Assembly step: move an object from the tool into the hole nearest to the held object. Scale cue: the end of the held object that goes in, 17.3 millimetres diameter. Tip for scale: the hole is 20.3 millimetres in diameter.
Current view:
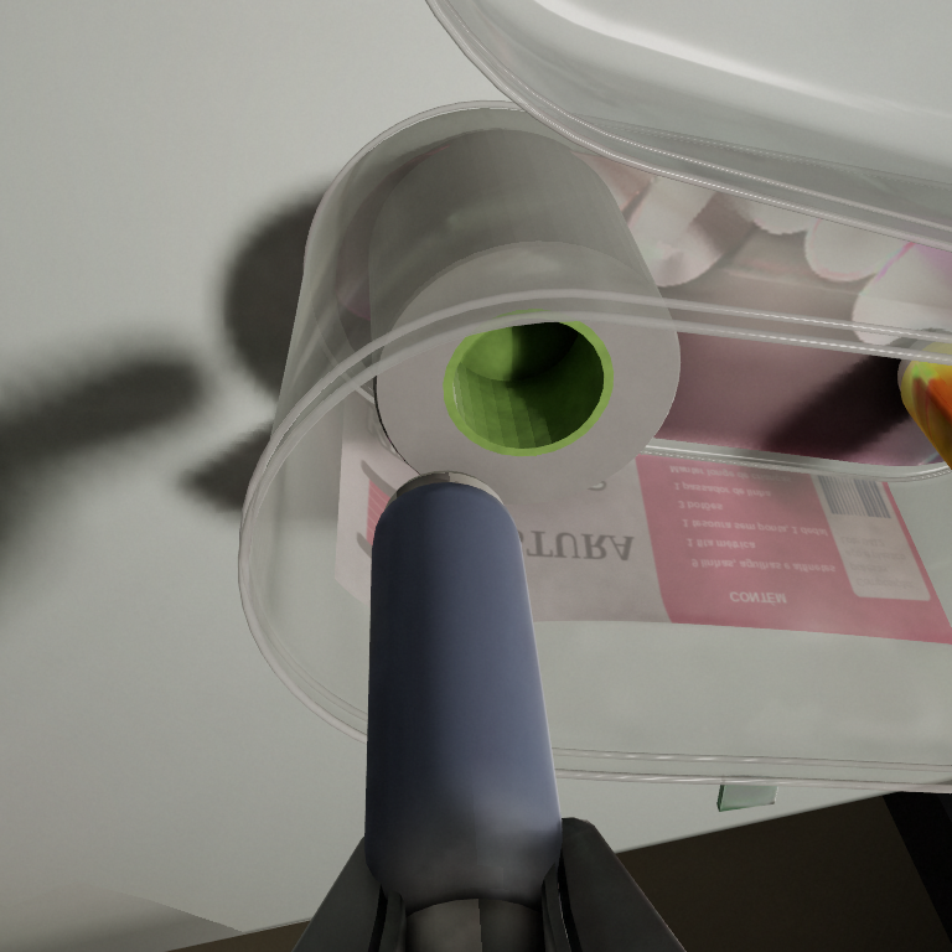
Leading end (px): (444, 520)
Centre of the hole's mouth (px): (528, 386)
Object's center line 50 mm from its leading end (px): (479, 895)
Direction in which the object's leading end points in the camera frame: [-0.08, -0.56, 0.82]
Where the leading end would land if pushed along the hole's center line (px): (432, 414)
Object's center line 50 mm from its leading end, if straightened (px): (489, 914)
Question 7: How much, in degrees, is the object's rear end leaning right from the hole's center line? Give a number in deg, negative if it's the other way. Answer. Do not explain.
0
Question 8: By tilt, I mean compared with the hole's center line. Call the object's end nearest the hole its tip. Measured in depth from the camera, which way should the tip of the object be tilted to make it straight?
Toward the camera
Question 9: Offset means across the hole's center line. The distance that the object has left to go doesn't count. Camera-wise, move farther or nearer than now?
Nearer
